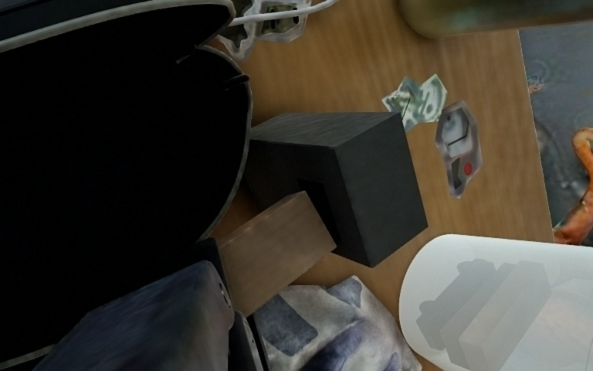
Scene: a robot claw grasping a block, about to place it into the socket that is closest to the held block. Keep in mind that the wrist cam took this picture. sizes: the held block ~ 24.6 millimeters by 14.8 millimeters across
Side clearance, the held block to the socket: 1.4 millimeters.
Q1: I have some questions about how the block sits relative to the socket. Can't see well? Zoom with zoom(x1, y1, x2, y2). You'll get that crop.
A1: zoom(210, 100, 400, 290)
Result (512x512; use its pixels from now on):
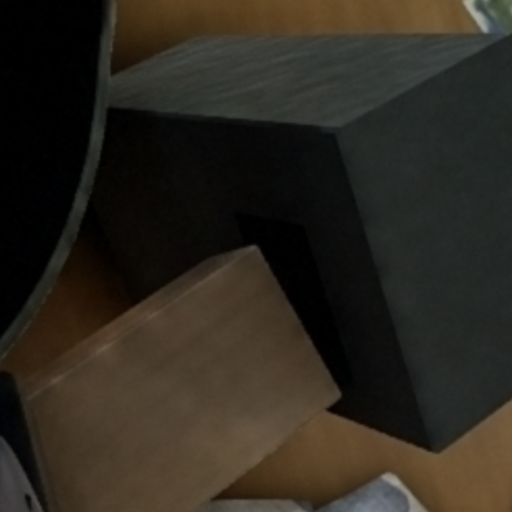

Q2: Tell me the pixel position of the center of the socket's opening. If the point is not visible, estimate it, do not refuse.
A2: (294, 300)

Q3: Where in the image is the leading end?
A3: (275, 324)

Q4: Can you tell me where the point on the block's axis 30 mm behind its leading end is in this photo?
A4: (108, 443)

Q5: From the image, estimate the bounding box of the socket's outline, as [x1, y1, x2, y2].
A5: [232, 211, 357, 393]

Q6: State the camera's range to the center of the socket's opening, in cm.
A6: 18.6 cm

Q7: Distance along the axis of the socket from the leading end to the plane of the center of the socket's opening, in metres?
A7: 0.0069 m

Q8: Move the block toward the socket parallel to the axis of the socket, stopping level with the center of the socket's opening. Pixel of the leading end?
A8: (311, 301)

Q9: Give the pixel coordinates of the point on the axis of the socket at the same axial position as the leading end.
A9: (258, 323)

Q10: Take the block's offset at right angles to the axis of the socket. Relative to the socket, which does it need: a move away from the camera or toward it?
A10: away

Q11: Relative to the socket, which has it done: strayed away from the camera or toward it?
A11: toward

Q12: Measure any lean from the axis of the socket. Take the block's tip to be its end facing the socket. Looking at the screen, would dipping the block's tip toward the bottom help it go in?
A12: Yes

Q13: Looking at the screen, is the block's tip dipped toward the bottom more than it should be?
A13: No

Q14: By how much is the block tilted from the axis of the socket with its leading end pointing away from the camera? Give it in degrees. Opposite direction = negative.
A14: 1

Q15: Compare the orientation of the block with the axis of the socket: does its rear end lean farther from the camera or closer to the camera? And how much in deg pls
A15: closer, 1°

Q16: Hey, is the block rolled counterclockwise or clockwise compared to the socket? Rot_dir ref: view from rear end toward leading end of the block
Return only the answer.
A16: counterclockwise

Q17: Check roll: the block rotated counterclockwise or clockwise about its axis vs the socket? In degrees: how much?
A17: counterclockwise, 16°
